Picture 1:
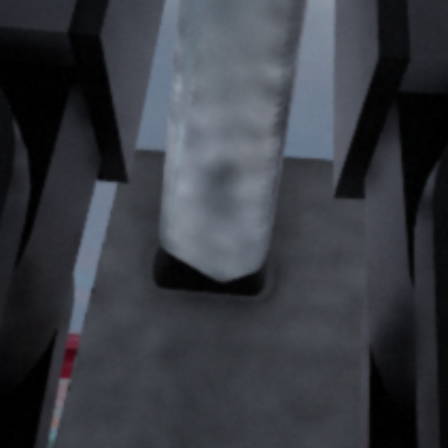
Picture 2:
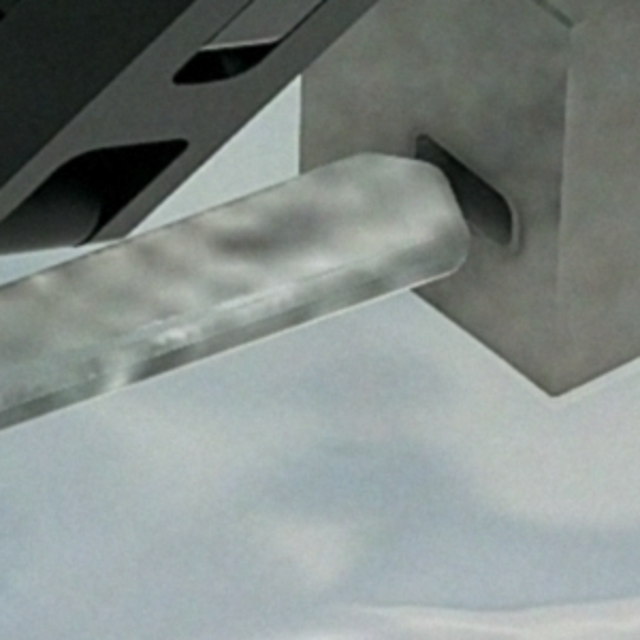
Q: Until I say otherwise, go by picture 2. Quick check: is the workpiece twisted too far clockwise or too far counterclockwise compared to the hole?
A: clockwise
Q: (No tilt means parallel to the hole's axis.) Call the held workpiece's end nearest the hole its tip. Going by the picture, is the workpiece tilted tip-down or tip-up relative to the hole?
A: tip-down
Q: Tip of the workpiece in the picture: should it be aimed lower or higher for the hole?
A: higher
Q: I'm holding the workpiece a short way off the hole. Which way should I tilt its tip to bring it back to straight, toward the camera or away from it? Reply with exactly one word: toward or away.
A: toward
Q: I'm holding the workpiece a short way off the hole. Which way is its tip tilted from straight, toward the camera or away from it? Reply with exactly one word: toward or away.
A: away
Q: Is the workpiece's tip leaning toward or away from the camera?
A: It's leaning away from the camera.
